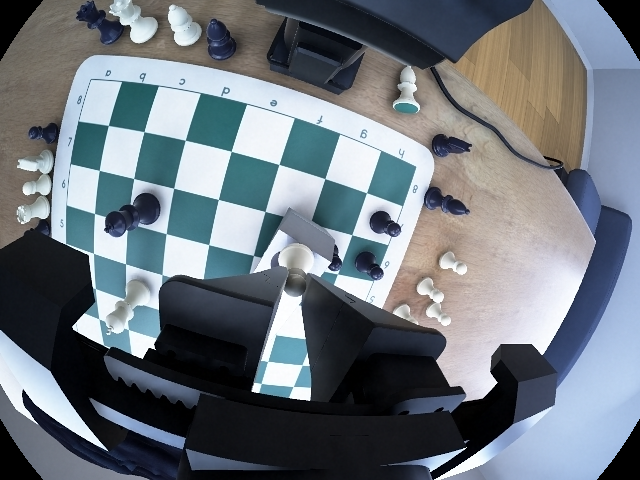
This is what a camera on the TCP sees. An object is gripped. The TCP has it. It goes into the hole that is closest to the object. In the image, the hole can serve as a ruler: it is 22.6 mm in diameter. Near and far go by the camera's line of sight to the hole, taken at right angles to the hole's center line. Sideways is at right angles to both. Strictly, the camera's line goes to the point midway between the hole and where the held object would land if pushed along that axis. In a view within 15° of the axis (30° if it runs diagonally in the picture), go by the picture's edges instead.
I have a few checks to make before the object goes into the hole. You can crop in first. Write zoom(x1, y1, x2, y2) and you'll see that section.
zoom(220, 190, 340, 310)
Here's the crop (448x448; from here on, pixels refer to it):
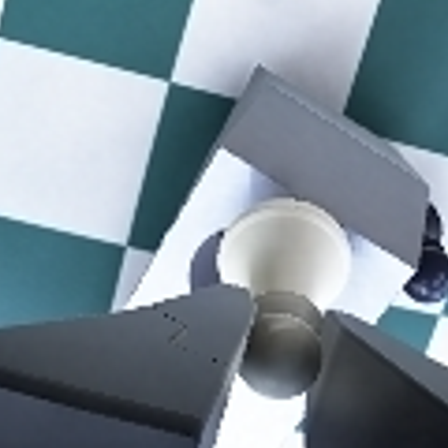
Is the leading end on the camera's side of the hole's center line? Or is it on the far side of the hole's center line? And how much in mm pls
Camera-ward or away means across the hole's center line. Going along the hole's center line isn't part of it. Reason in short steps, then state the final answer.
Leading end at x=284, y=253, hole at x=254, y=286
Gap along the axis ≈ 3.2 mm
Pushed straight in, it lands at x=288, y=245
Its miss has a component of 52.7 px towards the camera
Scale that way ≈ 5.37 px/mm
Offset = 52.7 / 5.37 = 9.8 mm
Answer: Camera's side, 9.8 mm
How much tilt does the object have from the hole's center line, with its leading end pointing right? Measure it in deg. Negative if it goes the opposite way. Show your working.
Leading end at x=284, y=253
30 mm back along its center line: x=278, y=372
If it were straight, that would be at x=239, y=352
The difference has a component of 44.4 px right
At about 7.71 px/mm, that's 44.4 / 7.71 = 5.8 mm
Its back end leans asin(5.8 / 30) = 11° that way, so its leading end points left
Answer: -11
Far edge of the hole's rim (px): x=229, y=338
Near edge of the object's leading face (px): x=310, y=200
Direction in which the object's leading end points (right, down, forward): [-0.05, -0.46, 0.89]
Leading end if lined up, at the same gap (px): x=249, y=295
